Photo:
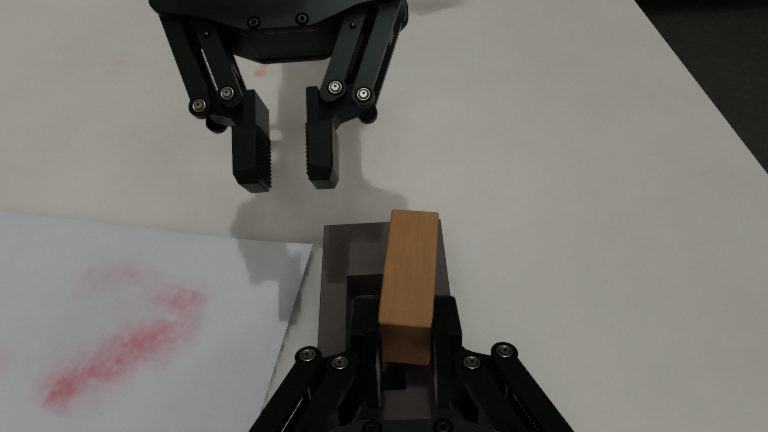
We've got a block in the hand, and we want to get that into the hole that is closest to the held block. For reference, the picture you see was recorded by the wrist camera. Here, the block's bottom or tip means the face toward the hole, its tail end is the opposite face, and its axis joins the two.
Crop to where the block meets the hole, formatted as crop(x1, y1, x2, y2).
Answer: crop(310, 182, 560, 432)
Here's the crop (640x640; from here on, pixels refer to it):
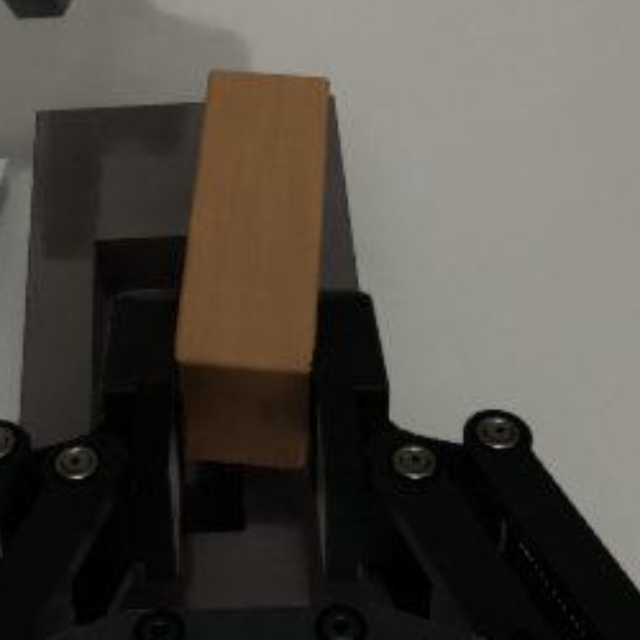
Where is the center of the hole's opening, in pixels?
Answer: [164, 373]
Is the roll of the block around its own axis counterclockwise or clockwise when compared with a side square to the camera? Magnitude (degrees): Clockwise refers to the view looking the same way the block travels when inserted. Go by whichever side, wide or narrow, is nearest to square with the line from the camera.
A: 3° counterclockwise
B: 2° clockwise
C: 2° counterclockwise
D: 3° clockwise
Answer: D
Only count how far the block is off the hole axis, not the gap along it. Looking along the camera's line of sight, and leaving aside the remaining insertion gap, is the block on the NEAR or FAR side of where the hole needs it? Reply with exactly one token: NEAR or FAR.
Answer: FAR
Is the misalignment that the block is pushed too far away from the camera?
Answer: Yes
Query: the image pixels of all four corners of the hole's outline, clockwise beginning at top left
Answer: [93, 240], [228, 232], [246, 531], [88, 538]
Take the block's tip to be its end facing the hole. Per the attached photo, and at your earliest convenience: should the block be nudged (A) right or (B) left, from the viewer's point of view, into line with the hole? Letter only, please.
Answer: B
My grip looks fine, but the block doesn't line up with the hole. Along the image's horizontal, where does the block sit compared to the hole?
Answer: To the right of it.
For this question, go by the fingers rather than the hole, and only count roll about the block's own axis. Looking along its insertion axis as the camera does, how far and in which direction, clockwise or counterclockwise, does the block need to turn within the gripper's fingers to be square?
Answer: It needs to turn 6° counterclockwise in the fingers.
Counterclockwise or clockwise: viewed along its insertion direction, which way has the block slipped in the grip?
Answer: It has slipped clockwise in the grip.
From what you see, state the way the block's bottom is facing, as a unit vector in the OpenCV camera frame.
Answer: [0.03, 0.61, 0.79]
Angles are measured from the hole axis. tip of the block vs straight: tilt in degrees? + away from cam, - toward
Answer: +2°
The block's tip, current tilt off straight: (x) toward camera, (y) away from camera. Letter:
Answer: y
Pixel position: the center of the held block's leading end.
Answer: [254, 317]
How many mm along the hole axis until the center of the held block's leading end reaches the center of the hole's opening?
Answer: 13.3 mm
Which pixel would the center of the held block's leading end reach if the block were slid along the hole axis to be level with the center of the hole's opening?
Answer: [255, 361]
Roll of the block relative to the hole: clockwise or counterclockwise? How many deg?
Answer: Clockwise, 8°
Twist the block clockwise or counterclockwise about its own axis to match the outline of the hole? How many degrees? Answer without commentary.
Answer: Counterclockwise, 8°
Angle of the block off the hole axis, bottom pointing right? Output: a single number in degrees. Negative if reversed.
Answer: -1
